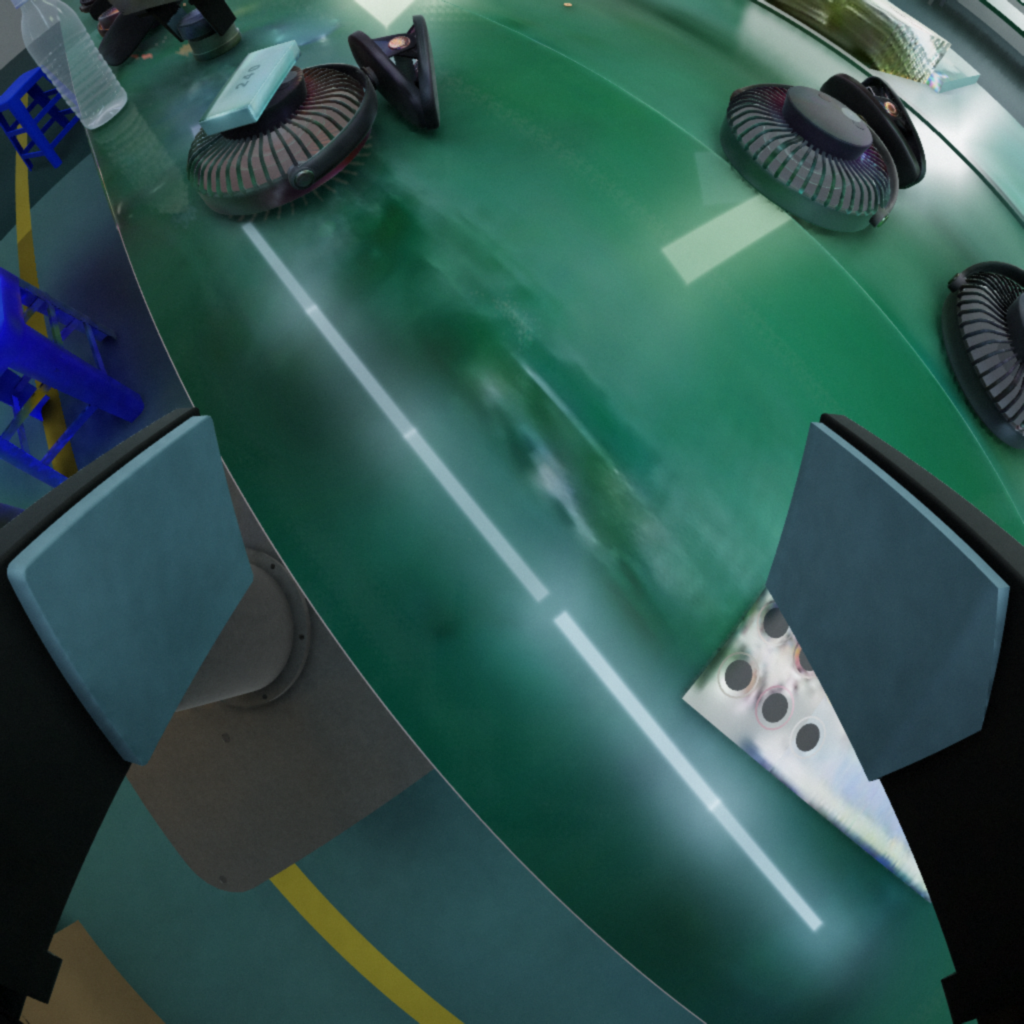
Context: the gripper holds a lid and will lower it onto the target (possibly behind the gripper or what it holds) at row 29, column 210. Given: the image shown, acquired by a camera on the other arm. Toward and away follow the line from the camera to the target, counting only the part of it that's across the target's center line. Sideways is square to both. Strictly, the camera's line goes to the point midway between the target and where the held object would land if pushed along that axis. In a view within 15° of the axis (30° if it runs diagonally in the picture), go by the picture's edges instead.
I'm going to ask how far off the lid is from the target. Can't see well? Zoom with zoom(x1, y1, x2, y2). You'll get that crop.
zoom(160, 0, 260, 100)
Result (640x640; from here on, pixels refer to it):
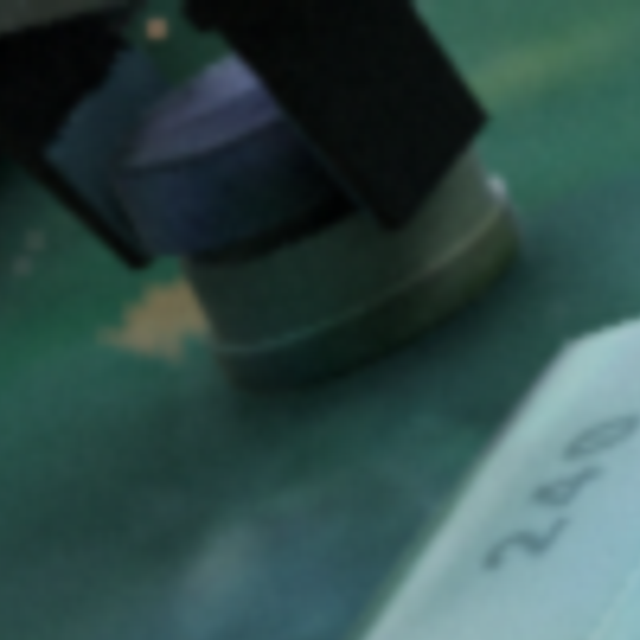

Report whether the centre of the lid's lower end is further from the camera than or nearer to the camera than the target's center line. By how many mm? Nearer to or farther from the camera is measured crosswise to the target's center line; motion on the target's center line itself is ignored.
Hard to tell from this view: somewhere between 9 mm nearer and 11 mm further. I'd look again from closer, or from another side.

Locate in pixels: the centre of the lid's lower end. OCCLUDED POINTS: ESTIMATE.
[295, 163]

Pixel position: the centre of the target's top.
[320, 188]

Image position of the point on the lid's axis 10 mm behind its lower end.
[277, 124]

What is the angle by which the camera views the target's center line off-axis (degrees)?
73

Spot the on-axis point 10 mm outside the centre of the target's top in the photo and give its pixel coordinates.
[301, 149]

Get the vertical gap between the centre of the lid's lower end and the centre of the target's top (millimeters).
8

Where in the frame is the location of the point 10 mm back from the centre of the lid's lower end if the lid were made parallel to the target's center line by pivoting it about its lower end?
[276, 124]

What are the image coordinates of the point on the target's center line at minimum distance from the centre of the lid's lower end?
[304, 156]

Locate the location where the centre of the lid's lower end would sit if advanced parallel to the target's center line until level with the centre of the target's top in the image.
[310, 196]
